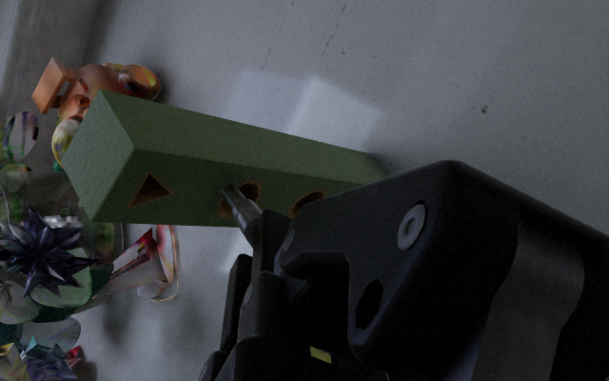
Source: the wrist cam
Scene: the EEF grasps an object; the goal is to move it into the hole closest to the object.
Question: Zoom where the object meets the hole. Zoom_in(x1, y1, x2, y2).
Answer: zoom_in(180, 140, 300, 260)
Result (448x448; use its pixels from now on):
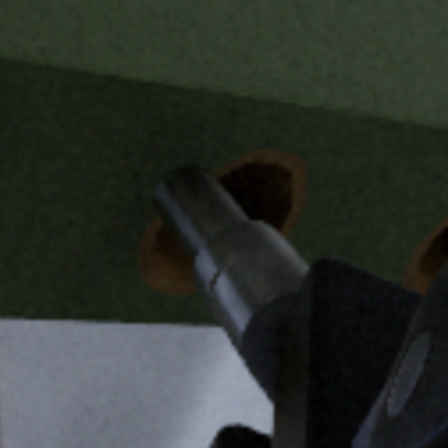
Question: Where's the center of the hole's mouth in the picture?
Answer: (226,223)
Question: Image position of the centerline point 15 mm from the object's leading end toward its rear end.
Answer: (256,284)
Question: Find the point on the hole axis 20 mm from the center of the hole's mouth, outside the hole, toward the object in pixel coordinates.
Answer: (331,371)
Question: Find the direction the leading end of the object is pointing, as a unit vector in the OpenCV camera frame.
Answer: [-0.51, -0.54, 0.67]
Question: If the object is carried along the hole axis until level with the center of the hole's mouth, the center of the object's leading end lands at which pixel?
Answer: (167,169)
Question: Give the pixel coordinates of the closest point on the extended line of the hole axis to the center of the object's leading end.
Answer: (241,243)
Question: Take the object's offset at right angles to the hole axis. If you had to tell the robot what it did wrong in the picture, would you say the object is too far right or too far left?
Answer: I'd say it's too far left.
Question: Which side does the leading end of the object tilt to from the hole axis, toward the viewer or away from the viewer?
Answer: Away
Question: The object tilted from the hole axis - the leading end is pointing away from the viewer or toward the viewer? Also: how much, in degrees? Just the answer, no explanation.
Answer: Away, 12°
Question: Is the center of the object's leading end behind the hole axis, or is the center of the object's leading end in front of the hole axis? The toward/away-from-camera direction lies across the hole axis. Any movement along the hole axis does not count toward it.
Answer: In front
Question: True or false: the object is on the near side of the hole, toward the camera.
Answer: True
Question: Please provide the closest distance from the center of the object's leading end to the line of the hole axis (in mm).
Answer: 13.1 mm
